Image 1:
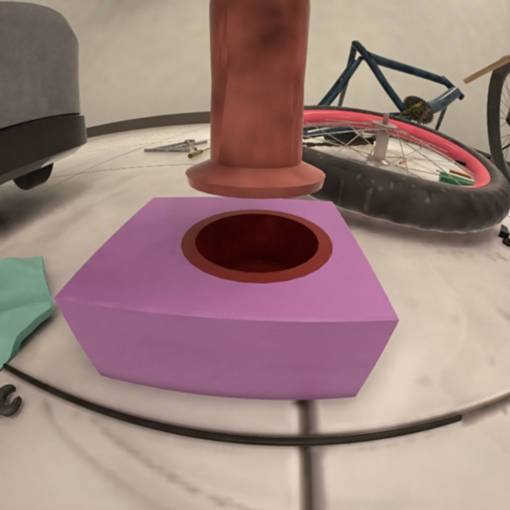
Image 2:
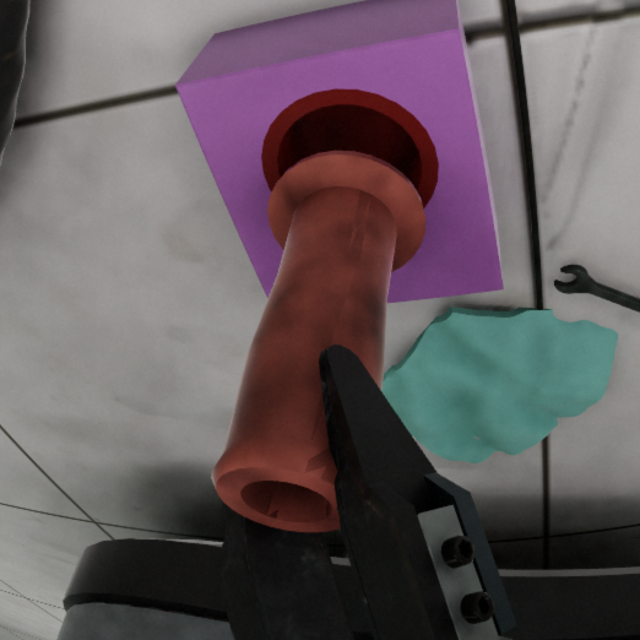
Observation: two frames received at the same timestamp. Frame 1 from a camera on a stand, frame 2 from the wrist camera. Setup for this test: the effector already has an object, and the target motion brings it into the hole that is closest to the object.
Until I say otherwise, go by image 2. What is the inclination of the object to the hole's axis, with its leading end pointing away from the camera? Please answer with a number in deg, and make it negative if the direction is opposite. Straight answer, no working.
0

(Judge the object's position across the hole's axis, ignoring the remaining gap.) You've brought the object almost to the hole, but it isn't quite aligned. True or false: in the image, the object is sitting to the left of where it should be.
False

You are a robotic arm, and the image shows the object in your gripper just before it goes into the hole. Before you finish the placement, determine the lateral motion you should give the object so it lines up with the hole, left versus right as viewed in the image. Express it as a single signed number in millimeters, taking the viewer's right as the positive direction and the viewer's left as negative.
-2.2 mm
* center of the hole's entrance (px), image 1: (257, 236)
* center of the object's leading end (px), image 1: (255, 177)
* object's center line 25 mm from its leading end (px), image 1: (257, 98)
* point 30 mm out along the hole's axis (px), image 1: (259, 152)
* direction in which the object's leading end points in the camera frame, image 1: [-0.02, 0.86, 0.52]
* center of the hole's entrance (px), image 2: (348, 168)
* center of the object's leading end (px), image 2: (347, 215)
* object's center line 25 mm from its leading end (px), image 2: (334, 277)
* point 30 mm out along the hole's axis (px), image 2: (335, 232)
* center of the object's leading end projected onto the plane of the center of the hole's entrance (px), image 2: (355, 170)
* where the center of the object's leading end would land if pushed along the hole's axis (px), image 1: (254, 239)
